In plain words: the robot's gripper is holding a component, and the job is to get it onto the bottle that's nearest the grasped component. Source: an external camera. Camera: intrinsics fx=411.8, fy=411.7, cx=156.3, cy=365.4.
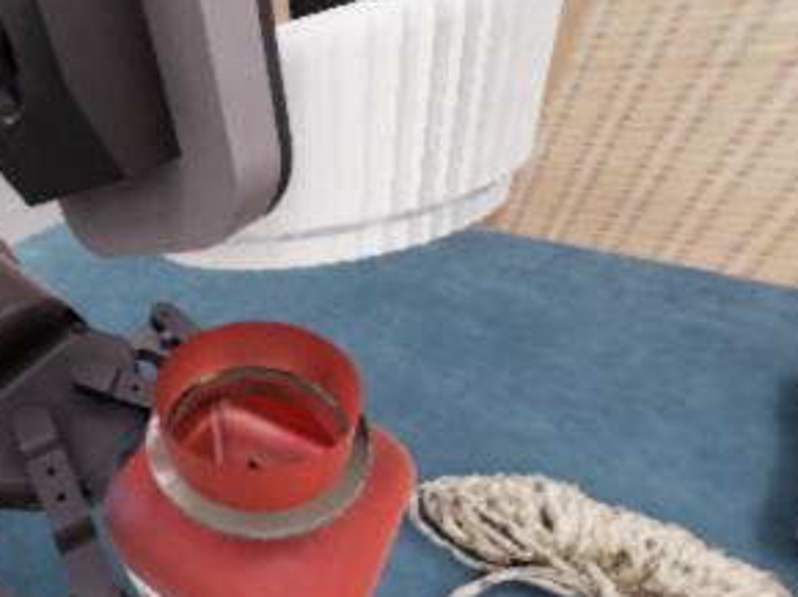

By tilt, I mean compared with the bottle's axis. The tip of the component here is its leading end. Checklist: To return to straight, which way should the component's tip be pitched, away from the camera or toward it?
The tip should be pitched 9.8° away from the camera.
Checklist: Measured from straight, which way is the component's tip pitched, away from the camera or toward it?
The tip is pitched 9.8° toward the camera.
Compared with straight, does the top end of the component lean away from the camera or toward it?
away
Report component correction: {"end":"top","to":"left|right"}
{"end":"top","to":"right"}
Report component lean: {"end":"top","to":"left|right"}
{"end":"top","to":"left"}
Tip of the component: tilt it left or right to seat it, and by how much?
Left by 5.7°
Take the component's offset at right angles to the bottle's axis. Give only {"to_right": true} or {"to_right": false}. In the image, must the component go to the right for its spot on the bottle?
{"to_right": false}
